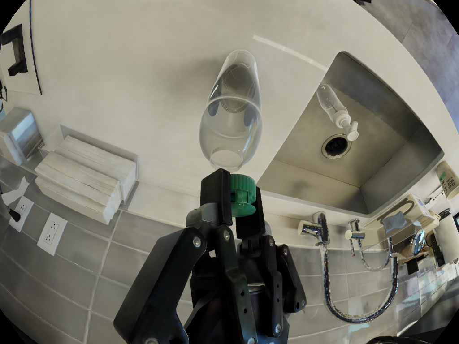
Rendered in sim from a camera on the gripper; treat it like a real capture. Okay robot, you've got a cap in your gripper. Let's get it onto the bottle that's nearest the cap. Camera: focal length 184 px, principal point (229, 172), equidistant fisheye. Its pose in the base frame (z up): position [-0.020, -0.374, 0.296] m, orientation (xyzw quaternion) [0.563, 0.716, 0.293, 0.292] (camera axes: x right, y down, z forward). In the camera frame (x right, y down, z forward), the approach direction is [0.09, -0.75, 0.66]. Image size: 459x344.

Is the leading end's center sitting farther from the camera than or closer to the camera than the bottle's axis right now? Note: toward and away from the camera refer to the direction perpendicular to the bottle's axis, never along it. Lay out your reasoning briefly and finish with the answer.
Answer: Leading end at (234, 183), bottle at (226, 158)
Gap along the axis ≈ 14.1 mm
Pushed straight on, it lands at (235, 169)
Its miss has a component of 9.8 px farther from the camera
Scale that way ≈ 0.94 px/mm
Offset = 9.8 / 0.94 = 10.4 mm
Answer: Farther
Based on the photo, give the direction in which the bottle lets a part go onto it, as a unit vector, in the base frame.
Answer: [0.00, 0.00, -1.00]
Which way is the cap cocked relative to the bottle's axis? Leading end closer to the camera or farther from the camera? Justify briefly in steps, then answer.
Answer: If it were straight, the cap would be seen about 52° from end-on
It's seen about 64° from end-on
Its back end leans 64 - 52 = 12° farther from the camera, so its leading end points closer to the camera
Answer: Closer
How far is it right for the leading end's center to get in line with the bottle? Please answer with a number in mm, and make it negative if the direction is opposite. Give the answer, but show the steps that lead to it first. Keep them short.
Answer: Leading end at (234, 183), bottle at (226, 158)
Gap along the axis ≈ 14.1 mm
Pushed straight on, it lands at (235, 169)
Its miss has a component of 10.5 px right
Scale that way ≈ 1.36 px/mm
Offset = 10.5 / 1.36 = 7.7 mm
Answer: -7.7
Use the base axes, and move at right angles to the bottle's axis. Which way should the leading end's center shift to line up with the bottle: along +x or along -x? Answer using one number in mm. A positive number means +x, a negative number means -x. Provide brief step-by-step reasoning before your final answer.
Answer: Move right ≈ -7.7 mm, along [-0.13, 0.99, 0.00]
Move farther from the camera ≈ -10.4 mm, along [0.99, 0.13, 0.00]
x: -7.7 × -0.13 + -10.4 × 0.99 = -9.3 mm
Answer: -9.3
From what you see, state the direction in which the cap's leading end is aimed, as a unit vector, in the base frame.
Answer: [-0.18, -0.10, -0.98]
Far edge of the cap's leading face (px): (232, 192)
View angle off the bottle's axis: 45°
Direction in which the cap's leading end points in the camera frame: [0.02, -0.87, 0.50]
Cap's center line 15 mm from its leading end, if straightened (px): (233, 201)
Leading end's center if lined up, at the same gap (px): (224, 173)
